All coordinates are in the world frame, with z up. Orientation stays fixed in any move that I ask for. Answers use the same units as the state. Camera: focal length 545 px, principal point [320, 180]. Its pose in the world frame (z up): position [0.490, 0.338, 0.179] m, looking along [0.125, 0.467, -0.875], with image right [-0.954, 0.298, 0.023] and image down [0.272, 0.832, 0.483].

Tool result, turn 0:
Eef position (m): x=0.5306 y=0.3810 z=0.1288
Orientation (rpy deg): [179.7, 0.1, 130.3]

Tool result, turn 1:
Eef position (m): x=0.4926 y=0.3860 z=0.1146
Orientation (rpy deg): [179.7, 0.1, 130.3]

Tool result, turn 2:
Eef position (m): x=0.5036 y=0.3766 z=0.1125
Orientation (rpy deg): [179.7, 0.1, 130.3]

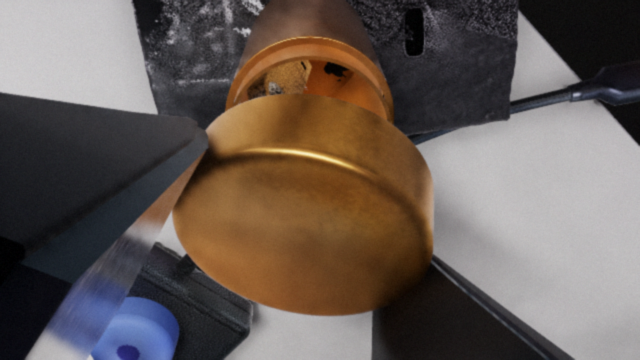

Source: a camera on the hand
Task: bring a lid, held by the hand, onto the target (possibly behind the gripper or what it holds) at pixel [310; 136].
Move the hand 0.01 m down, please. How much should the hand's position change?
x=0.0000 y=0.0000 z=-0.0100
